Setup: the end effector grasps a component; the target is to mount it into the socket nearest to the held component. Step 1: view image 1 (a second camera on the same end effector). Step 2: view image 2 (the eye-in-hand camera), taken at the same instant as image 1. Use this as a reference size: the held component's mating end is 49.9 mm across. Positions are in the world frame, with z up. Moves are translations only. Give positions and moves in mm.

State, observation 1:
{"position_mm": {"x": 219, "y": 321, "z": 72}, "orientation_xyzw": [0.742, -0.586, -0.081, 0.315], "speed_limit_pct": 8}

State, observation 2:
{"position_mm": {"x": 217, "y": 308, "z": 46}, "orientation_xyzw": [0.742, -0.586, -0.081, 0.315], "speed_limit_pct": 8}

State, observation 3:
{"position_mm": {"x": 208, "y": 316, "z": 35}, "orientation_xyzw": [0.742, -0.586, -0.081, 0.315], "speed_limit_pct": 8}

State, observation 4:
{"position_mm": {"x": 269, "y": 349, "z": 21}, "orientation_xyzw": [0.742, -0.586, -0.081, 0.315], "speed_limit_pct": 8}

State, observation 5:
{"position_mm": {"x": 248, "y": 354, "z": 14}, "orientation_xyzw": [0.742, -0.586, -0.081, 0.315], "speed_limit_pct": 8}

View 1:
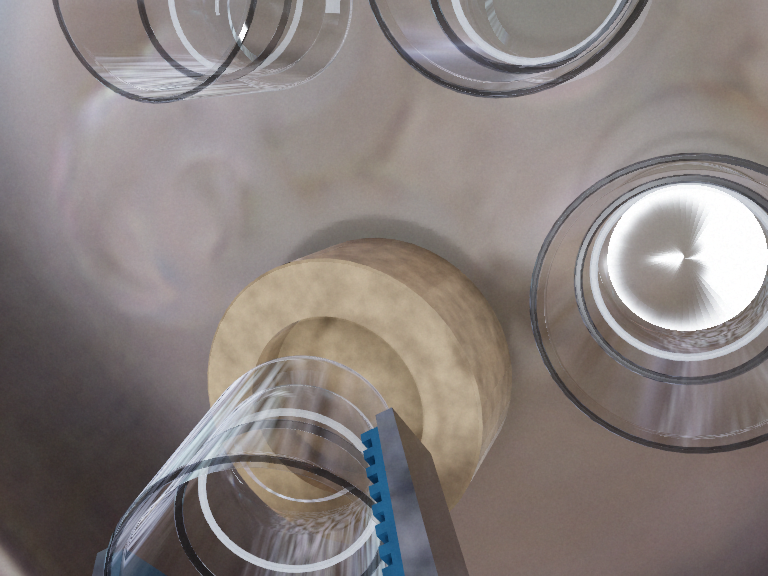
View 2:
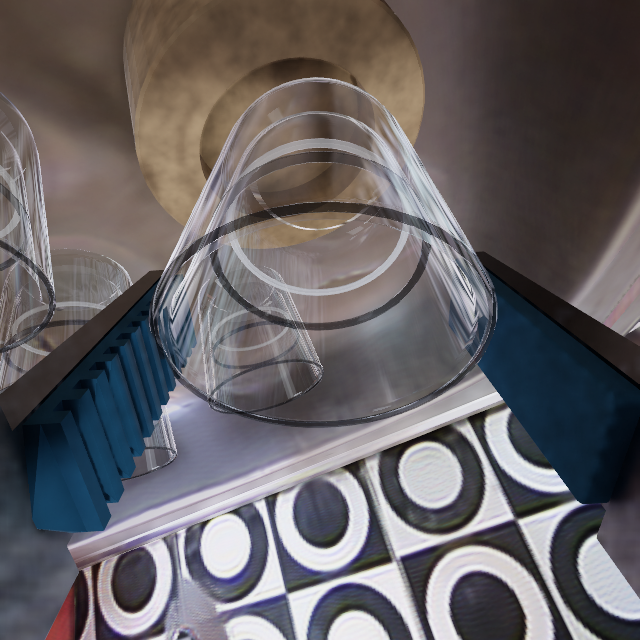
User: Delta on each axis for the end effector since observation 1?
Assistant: {"x": 29, "y": 33, "z": -58}
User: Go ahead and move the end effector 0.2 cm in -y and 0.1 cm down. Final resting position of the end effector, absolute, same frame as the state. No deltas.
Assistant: {"x": 248, "y": 352, "z": 13}
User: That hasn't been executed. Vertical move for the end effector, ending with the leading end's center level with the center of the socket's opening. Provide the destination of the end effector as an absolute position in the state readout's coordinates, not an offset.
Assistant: {"x": 248, "y": 354, "z": 2}
